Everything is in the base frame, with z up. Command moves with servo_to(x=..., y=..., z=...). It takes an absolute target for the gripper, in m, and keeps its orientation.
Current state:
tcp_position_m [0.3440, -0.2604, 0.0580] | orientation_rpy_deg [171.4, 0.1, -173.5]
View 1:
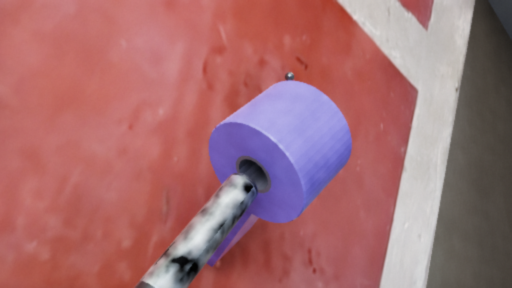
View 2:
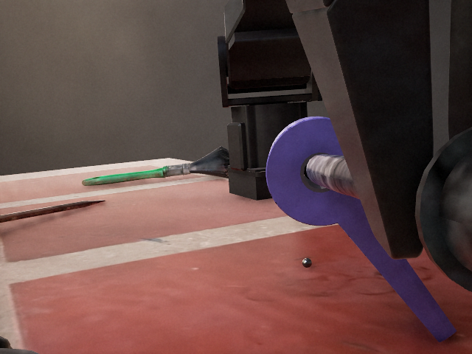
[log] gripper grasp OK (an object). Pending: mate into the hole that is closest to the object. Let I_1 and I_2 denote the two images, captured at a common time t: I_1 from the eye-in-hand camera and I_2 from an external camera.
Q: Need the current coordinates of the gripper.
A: [0.3440, -0.2604, 0.0580]
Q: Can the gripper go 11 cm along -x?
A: servo_to(x=0.2340, y=-0.2604, z=0.0580)
